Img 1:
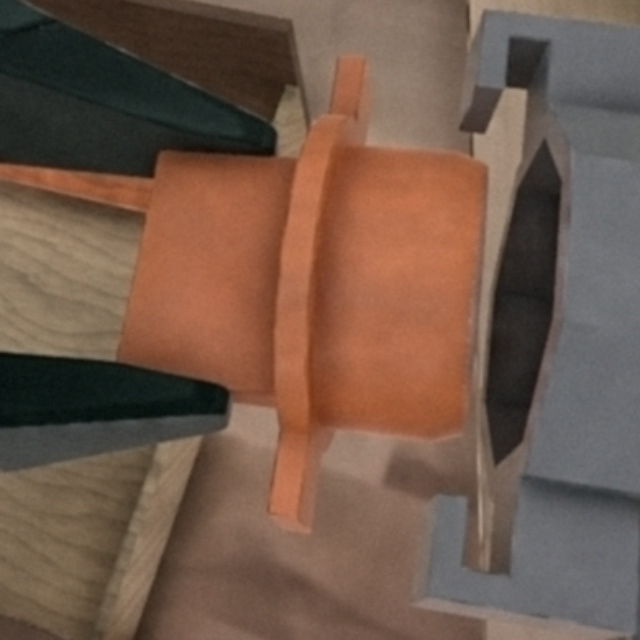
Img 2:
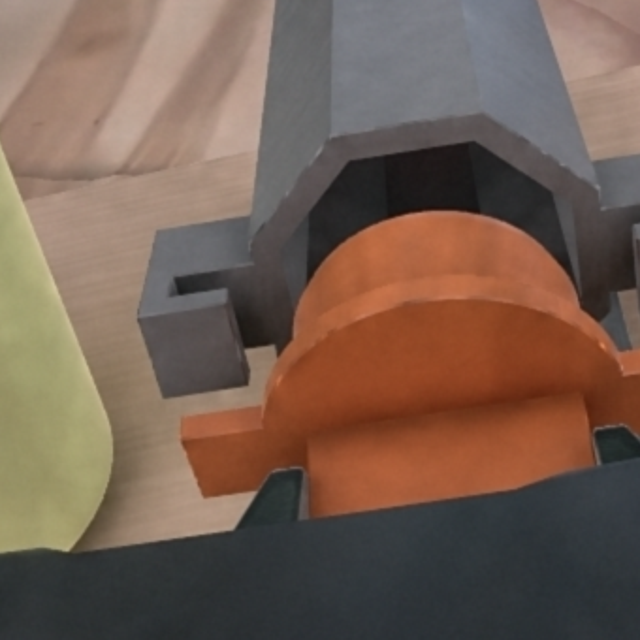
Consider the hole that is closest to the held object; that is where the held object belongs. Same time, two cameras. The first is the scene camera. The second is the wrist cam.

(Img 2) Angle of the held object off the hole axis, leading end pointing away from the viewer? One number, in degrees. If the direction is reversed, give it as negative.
-10

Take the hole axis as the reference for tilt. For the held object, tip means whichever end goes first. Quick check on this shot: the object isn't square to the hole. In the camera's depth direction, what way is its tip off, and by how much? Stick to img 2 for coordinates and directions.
Toward the camera, 10°

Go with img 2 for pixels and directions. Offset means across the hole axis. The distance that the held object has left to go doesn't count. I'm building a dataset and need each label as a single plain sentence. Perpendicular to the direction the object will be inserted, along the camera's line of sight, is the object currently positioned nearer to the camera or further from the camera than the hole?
It is positioned further from the camera.

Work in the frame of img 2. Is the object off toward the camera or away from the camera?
away from the camera

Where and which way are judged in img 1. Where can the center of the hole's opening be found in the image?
(519, 303)

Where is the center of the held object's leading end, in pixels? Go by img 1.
(476, 299)

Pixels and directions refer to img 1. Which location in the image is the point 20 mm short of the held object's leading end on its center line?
(324, 284)

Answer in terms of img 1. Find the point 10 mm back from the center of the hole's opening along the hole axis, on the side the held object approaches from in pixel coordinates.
(441, 292)

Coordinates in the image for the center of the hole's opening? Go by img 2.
(434, 279)

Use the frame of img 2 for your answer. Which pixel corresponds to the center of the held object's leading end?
(435, 311)

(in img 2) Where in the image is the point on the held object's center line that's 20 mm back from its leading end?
(446, 421)

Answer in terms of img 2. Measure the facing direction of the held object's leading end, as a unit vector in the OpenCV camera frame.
[-0.07, -0.68, 0.73]

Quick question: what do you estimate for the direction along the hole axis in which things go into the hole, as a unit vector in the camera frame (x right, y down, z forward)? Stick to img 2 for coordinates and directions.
[-0.06, -0.54, 0.84]

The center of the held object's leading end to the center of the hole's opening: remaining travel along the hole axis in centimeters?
0.52 cm

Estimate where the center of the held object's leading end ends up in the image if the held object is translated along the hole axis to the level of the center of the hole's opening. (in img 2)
(433, 291)

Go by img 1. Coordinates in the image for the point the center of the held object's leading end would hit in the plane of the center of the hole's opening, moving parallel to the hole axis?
(516, 305)
